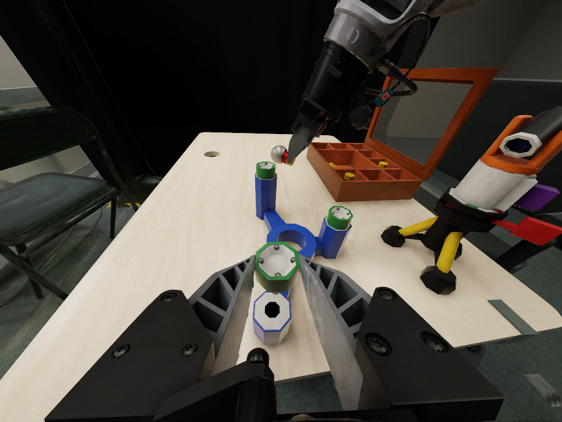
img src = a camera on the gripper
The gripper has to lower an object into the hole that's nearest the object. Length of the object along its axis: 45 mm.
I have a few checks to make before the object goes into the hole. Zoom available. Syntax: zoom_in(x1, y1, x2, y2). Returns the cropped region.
zoom_in(220, 230, 320, 330)
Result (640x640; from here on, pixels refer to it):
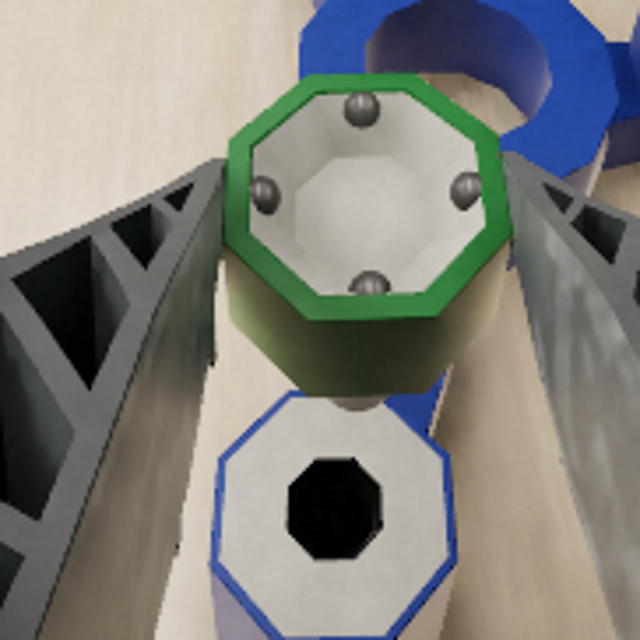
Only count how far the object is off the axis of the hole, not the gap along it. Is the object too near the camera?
No
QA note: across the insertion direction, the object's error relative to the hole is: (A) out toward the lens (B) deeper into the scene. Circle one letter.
B
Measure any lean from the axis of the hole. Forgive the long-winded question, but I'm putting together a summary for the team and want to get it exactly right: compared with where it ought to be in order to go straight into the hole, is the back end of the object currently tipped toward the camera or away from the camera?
Toward
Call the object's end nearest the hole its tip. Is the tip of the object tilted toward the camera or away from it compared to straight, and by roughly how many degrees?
Away from the camera, 2°
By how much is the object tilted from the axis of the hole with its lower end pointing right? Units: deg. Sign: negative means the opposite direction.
1
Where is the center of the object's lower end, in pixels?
(356, 375)
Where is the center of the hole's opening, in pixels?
(334, 507)
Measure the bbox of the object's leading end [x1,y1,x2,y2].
[317, 337, 395, 416]
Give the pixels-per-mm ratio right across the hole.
6.7
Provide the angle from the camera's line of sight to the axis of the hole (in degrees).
21
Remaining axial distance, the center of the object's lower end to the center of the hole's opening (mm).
32.7 mm
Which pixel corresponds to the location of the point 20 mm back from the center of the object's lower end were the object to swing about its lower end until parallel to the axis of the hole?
(363, 294)
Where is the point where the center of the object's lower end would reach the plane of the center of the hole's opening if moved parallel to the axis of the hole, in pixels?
(347, 482)
